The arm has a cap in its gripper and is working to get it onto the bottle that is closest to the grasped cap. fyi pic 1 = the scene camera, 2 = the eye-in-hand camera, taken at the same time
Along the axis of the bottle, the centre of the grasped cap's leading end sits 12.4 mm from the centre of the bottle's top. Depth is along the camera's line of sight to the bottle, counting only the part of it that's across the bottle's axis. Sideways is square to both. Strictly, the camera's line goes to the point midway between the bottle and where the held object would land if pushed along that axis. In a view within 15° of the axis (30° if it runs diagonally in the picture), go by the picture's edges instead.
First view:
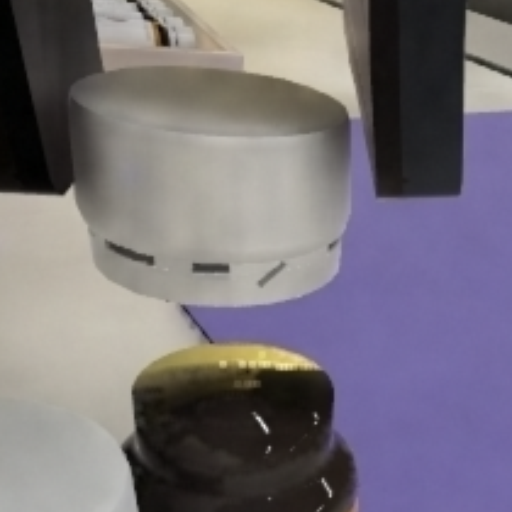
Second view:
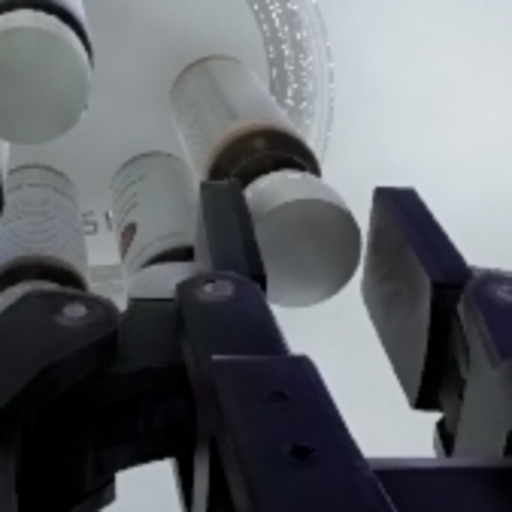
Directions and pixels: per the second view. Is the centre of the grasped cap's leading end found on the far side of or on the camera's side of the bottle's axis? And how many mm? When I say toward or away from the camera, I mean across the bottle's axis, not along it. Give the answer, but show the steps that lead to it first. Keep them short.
The second view: leading end at (284, 222), bottle at (274, 204)
The first view: leading end at (221, 256), bottle at (236, 388)
Let g be the gap along the axis, d the offset away from the second view's camera, and s the offset to the right in the second view
s ≈ -0.1 mm
In the second view it looks 3.6 mm out along the axis: 0.45 g + 0.89 d = 3.6
In the first view it looks 11.6 mm out along the axis: 0.86 g - 0.47 d + 0.22 s = 11.6
Solving: g = 12.3 mm, d = -2.2 mm
Answer: Camera's side, 2.2 mm

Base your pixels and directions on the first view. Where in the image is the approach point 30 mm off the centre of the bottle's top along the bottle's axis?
(228, 47)

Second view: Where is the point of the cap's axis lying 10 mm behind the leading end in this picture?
(297, 246)

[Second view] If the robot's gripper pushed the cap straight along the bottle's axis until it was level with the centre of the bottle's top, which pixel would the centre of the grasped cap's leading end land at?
(269, 196)

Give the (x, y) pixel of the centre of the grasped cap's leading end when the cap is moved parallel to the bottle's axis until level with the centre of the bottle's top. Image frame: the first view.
(224, 377)
